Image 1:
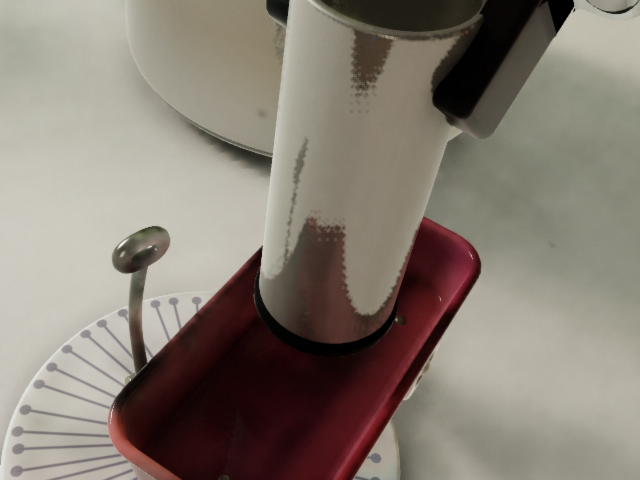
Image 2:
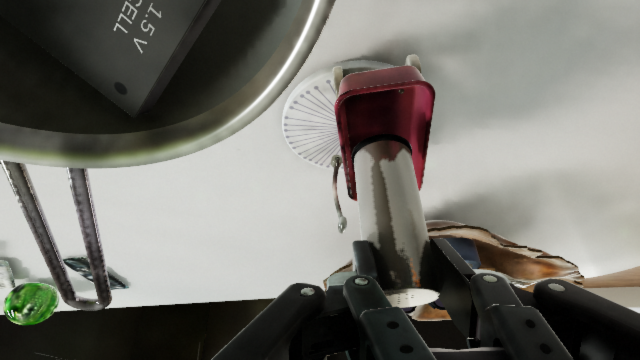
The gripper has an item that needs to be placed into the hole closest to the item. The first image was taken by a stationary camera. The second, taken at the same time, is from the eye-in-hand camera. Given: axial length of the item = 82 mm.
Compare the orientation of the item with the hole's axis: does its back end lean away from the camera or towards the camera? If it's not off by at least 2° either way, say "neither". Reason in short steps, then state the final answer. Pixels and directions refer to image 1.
If it were straight, the item would be seen about 40° from end-on
It's seen about 39° from end-on
Its back end leans 40 - 39 = 1° towards the camera, so its leading end points away from the camera
Answer: neither
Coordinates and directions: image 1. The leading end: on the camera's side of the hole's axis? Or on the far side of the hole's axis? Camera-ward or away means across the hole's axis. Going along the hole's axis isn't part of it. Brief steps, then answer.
Image 1: leading end at x=325, y=297, hole at x=319, y=326
Image 2: leading end at x=381, y=153, hole at x=384, y=154
Let g be the gap along the axis, d the offset away from image 1's camera, and s the offset to the right in image 1
s ≈ -0.3 mm
In image 1 it looks 6.9 mm out along the axis: 0.61 g + 0.79 d = 6.9
In image 2 it looks -1.0 mm out along the axis: 0.78 g - 0.6 d - 0.15 s = -1.0
Solving: g = 3.4 mm, d = 6.1 mm
Answer: far side
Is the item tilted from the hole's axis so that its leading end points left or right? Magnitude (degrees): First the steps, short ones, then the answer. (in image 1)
Leading end at x=325, y=297
50 mm back along its center line: x=360, y=135
If it were straight, that would be at x=365, y=133
The difference has a component of 4.4 px left
At about 5.28 px/mm, that's 4.4 / 5.28 = 0.8 mm
Its back end leans asin(0.8 / 50) = 1° that way, so its leading end points right
Answer: right, 1°
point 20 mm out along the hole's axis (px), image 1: x=333, y=271
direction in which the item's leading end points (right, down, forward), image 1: [-0.13, 0.67, 0.73]
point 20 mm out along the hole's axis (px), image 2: x=389, y=181
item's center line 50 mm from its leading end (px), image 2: x=393, y=232
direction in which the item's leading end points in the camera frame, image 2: [-0.02, -0.83, 0.56]
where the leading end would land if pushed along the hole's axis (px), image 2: x=380, y=148
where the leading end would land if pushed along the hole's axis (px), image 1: x=323, y=306
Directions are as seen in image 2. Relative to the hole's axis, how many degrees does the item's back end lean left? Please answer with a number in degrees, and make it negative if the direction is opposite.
1
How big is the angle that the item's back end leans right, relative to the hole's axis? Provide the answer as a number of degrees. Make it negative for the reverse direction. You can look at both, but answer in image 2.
-1
